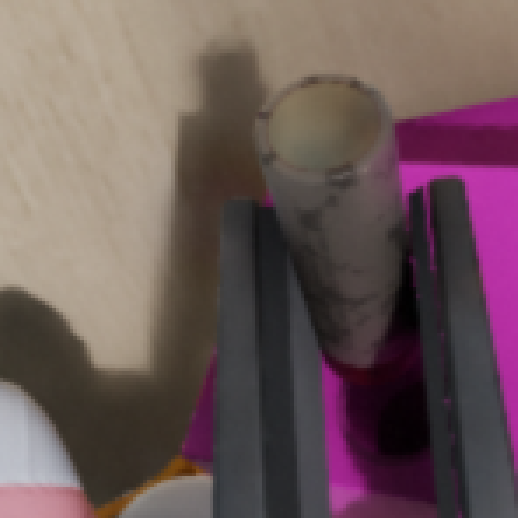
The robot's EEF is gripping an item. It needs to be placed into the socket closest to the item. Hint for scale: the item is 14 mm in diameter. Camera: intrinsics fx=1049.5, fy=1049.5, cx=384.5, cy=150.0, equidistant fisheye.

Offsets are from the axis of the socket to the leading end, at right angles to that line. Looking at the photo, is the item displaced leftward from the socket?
Yes

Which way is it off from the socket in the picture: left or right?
Left

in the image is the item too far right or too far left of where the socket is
too far left

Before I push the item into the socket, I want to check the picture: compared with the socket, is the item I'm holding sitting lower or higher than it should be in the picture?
higher

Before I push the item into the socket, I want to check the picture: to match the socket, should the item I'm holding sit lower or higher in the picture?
lower

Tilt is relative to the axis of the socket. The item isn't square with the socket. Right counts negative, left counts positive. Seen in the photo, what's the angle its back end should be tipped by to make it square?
14°

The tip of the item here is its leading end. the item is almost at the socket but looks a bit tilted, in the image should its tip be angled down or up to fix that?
its tip should be angled up.

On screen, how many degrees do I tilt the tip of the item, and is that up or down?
2°, up

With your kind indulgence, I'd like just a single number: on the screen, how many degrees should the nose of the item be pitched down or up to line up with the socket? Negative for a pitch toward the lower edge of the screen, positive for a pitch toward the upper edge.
+2°
